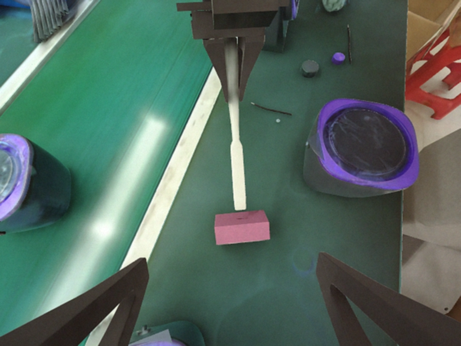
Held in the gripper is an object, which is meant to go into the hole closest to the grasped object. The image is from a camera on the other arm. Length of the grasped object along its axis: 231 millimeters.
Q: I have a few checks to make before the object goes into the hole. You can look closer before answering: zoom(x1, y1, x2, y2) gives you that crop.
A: zoom(190, 150, 290, 250)
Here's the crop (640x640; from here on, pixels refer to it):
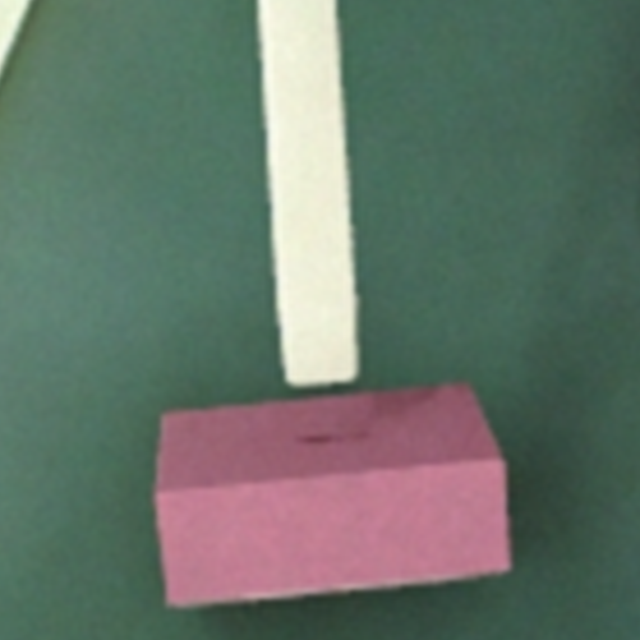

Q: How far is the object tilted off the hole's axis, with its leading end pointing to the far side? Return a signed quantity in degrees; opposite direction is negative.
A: -2

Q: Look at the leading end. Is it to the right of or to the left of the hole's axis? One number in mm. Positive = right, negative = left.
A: -1.2

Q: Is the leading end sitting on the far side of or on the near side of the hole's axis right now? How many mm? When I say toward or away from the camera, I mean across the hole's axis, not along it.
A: Unclear from this view: somewhere between 1.0 mm to the far side and 11.0 mm to the far side. A closer look or another angle would help.

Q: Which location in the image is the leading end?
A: [321, 382]

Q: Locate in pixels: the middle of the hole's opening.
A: [331, 438]

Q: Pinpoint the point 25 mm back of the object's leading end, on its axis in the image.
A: [314, 280]

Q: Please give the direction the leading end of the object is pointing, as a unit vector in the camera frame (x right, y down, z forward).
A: [0.08, 0.98, 0.20]

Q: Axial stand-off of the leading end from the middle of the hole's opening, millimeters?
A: 13.0 mm

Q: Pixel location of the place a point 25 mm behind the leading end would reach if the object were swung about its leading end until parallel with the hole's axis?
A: [313, 282]

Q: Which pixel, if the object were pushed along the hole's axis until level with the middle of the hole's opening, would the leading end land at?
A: [326, 433]
